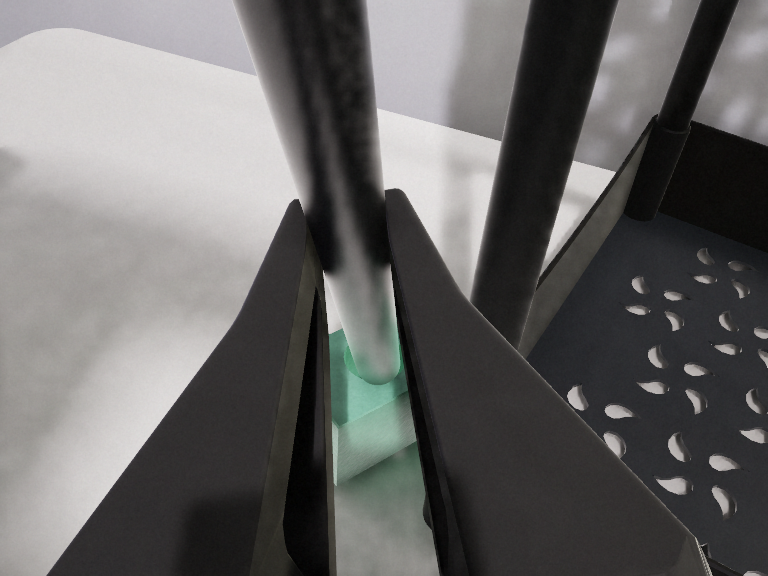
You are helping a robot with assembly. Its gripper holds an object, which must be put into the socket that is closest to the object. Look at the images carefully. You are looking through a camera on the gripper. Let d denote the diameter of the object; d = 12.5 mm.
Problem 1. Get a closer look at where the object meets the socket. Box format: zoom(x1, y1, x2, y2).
zoom(310, 250, 530, 470)
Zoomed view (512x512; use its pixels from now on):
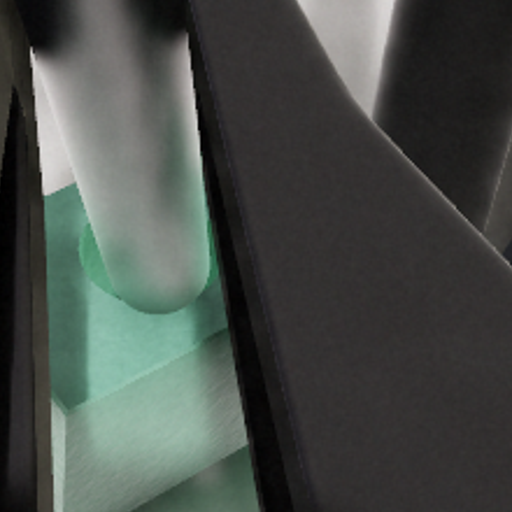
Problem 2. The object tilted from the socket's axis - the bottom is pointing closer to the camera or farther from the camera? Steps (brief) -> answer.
If it were straight, the object would be seen about 41° from end-on
It's seen about 14° from end-on
Its upper end leans 41 - 14 = 27° closer to the camera, so its bottom points farther from the camera
=> farther
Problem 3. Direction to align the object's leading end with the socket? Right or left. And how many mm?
left, 1.1 mm
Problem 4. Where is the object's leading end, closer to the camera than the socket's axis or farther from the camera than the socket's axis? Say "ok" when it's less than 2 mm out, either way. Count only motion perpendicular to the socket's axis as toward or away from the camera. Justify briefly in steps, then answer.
Bottom at (159, 265), socket at (151, 249)
Gap along the axis ≈ 3.6 mm
Pushed straight in, it lands at (157, 284)
Its miss has a component of 34.2 px closer to the camera
Scale that way ≈ 6.07 px/mm
Offset = 34.2 / 6.07 = 5.6 mm
=> closer
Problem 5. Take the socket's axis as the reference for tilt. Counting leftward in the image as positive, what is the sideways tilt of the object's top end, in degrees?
4°
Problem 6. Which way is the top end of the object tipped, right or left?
It's tipped left.
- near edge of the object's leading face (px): (156, 316)
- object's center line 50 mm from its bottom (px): (131, 135)
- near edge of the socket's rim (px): (146, 306)
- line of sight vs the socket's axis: 41°
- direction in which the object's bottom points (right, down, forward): [0.04, 0.35, 0.94]
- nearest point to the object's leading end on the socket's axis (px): (152, 230)
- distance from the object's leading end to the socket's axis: 5.7 mm
